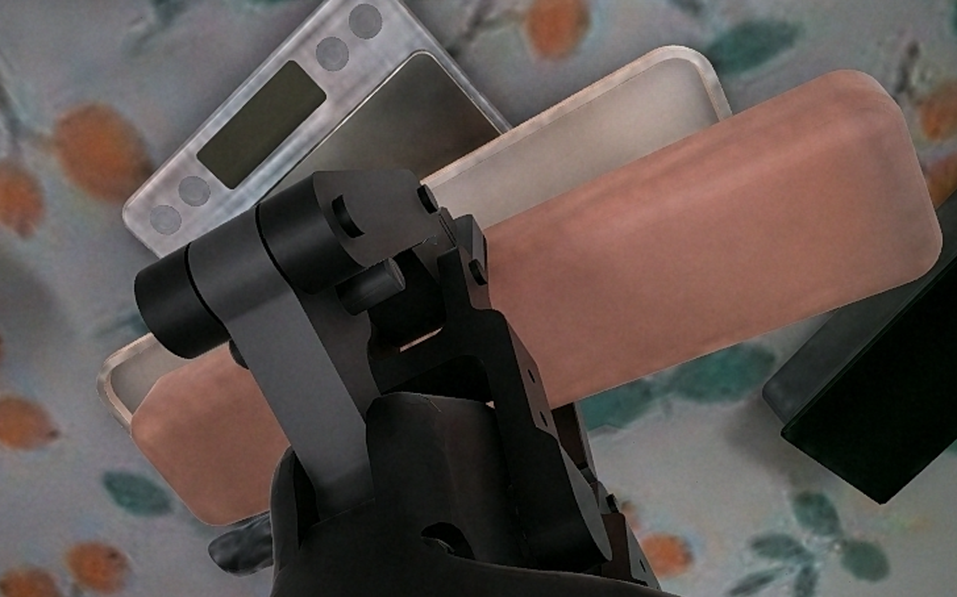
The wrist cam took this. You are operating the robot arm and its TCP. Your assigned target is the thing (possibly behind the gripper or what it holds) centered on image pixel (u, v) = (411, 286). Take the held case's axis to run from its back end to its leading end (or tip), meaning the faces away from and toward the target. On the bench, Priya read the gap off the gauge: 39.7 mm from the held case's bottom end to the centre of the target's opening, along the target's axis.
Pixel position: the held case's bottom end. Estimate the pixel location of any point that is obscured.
(484,321)

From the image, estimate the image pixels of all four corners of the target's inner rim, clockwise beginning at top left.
(91,379), (691,43), (751,187), (180,485)

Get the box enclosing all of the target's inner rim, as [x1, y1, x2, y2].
[91, 43, 751, 485]

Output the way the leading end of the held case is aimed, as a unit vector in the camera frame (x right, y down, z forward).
[0.15, -0.48, 0.86]

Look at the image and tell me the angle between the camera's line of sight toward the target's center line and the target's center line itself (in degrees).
21

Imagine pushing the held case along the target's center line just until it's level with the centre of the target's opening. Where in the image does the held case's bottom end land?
(475,268)

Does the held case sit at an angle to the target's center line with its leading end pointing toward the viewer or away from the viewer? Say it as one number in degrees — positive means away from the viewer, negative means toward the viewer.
-5

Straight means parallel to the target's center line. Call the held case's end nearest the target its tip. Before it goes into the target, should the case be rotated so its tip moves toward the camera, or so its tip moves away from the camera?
It should be rotated so its tip moves away from the camera.

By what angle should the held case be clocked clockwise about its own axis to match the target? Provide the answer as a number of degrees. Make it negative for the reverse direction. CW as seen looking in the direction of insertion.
0

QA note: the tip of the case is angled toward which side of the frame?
Right

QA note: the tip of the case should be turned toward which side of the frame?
Left

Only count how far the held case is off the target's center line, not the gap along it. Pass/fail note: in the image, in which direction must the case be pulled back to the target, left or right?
Left

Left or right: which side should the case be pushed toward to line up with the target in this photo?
left

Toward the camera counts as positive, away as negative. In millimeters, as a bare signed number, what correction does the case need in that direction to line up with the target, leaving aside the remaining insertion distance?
-4.2

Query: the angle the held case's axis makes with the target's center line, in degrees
13
